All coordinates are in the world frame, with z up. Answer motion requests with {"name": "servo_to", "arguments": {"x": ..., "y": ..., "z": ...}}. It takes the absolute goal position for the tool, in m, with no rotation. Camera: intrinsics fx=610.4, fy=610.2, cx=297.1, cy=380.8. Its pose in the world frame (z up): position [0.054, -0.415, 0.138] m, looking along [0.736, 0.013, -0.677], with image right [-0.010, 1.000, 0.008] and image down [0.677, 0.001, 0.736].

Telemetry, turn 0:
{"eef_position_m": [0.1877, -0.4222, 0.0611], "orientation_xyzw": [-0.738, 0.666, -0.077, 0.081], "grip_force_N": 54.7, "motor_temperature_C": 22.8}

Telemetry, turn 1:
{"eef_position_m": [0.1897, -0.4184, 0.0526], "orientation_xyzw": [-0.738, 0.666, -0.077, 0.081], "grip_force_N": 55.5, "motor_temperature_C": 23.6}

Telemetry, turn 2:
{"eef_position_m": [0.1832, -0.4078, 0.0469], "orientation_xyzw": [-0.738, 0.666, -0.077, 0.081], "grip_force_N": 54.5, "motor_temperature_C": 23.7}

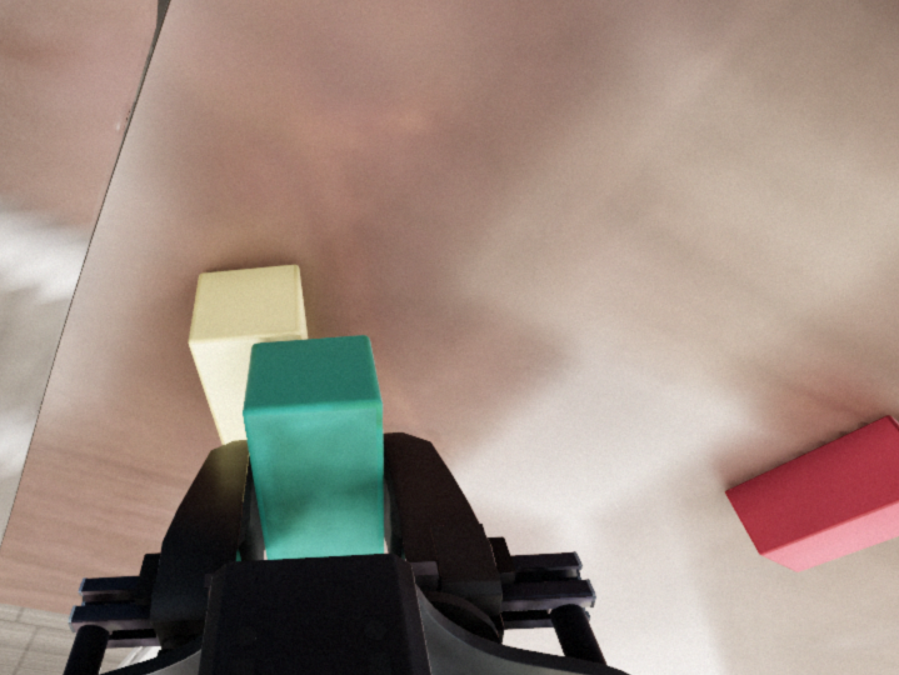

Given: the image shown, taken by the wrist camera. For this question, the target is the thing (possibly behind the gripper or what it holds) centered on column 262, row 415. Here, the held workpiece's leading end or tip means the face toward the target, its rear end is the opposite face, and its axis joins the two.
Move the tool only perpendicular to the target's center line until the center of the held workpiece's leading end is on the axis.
{"name": "servo_to", "arguments": {"x": 0.1859, "y": -0.4233, "z": 0.0469}}

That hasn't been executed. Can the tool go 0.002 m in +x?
{"name": "servo_to", "arguments": {"x": 0.1852, "y": -0.4078, "z": 0.0469}}

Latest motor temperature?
23.7 C
